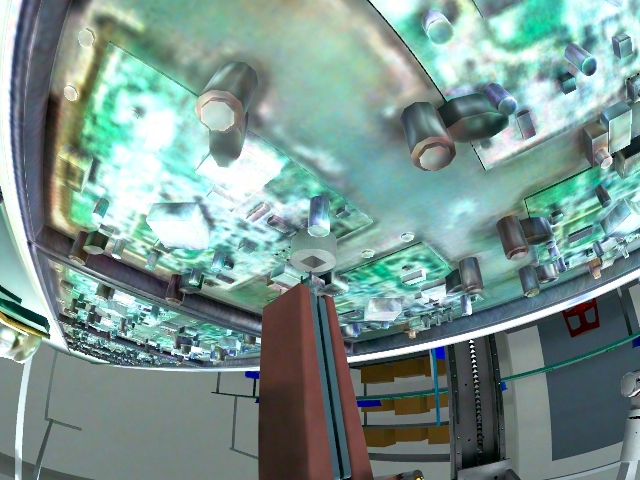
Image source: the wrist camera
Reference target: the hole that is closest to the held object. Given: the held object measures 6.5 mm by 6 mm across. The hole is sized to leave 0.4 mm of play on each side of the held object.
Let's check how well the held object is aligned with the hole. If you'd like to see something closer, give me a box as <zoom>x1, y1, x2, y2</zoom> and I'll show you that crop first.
<zoom>270, 240, 370, 340</zoom>
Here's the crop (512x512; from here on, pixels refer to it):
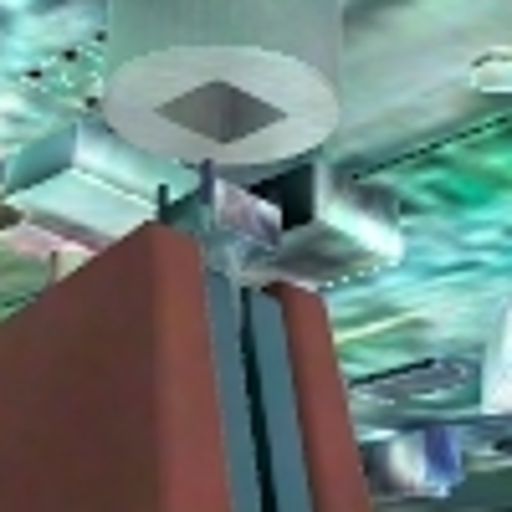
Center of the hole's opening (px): (220, 113)
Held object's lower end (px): (217, 189)
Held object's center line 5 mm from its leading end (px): (217, 253)
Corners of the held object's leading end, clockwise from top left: (156, 187), (209, 158), (278, 191), (225, 218)
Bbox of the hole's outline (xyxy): [149, 78, 291, 145]
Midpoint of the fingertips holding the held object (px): (143, 362)
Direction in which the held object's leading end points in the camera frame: [-0.02, -0.80, 0.61]
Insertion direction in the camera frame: [0.02, -0.84, 0.54]
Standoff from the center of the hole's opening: 0.59 cm
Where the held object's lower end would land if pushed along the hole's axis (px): (220, 114)

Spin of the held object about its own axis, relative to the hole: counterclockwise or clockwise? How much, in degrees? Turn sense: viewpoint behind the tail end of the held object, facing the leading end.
1° counterclockwise
